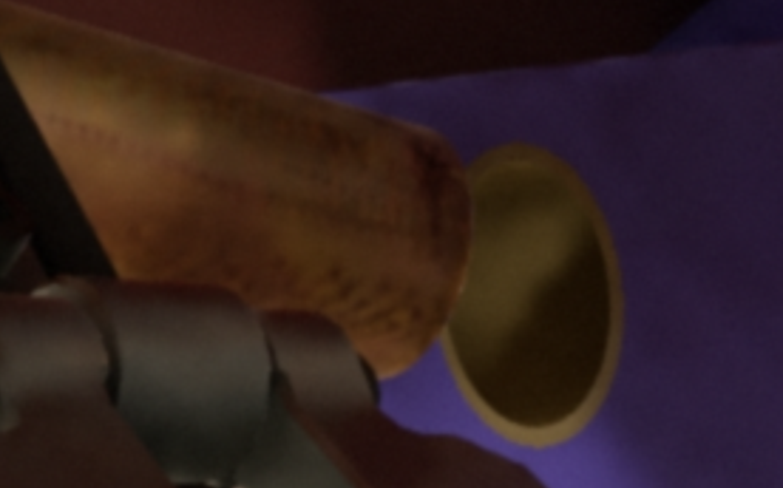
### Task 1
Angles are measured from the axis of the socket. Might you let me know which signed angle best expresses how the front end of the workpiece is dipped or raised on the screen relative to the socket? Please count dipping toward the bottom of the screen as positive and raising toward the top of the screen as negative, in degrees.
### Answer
+16°
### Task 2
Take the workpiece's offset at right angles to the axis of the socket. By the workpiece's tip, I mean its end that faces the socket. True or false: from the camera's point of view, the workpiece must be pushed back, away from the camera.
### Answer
False
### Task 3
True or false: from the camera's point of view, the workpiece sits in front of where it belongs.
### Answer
False
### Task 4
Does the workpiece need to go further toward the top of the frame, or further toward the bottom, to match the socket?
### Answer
Further toward the bottom
